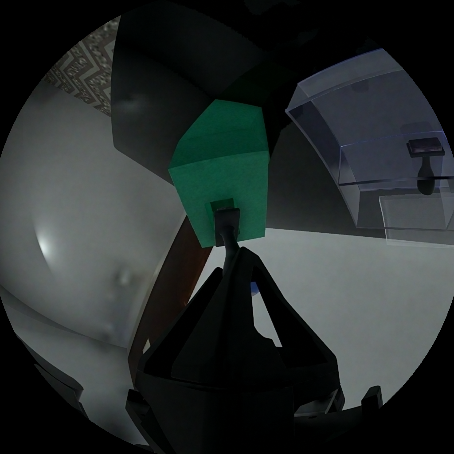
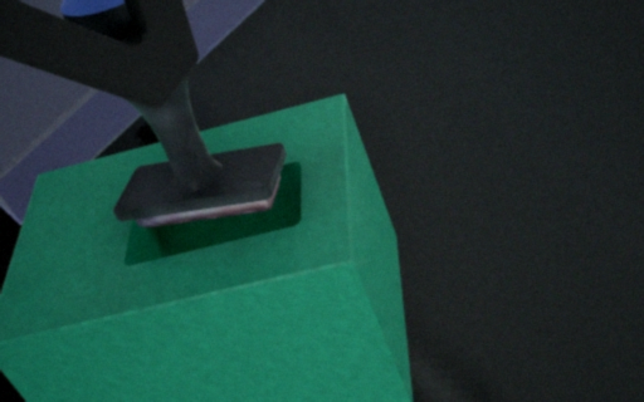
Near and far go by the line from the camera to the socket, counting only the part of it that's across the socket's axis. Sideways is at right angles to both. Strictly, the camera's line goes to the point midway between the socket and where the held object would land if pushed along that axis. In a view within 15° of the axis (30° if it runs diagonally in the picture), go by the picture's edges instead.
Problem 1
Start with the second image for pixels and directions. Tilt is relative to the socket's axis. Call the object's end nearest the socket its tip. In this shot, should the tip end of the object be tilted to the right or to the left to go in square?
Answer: It should be tilted to the right.
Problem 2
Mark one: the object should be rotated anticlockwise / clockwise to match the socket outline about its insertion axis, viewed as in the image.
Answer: anticlockwise
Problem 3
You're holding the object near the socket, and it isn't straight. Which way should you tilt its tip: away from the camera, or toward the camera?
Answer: away
